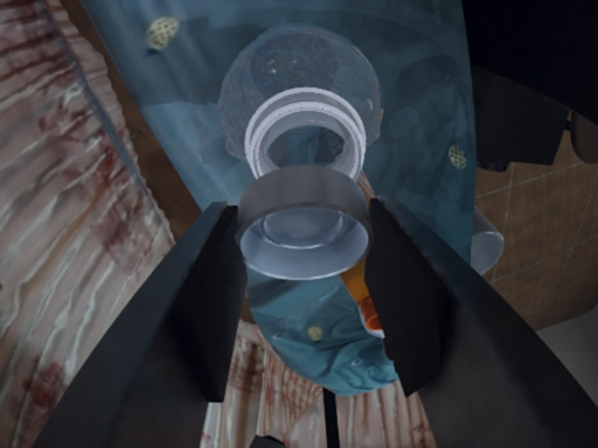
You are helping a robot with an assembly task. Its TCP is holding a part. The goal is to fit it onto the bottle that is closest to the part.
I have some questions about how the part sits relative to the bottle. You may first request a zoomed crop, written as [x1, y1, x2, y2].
[150, 60, 390, 300]
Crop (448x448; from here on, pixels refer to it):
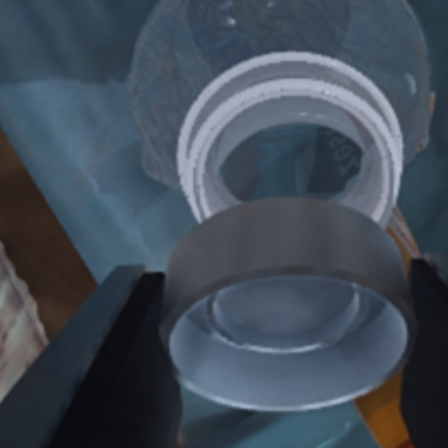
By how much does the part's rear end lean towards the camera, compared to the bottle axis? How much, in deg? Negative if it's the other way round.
-14
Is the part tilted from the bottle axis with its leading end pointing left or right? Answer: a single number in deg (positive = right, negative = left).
1
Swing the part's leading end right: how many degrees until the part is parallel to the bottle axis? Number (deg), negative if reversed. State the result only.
-1
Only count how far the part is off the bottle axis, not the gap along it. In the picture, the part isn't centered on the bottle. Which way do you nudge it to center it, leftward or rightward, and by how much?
Rightward, 3.0 mm
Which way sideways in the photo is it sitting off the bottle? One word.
left
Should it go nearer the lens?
Yes
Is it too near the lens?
No
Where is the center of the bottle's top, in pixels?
(296, 202)
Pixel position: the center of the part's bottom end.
(284, 281)
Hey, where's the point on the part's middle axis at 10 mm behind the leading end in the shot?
(288, 339)
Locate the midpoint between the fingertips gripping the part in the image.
(287, 340)
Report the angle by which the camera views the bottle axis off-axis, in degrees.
28
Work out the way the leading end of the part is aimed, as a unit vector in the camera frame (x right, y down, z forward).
[-0.04, -0.79, 0.61]
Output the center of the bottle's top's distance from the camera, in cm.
8.3 cm
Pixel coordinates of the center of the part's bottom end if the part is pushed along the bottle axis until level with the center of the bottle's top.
(282, 244)
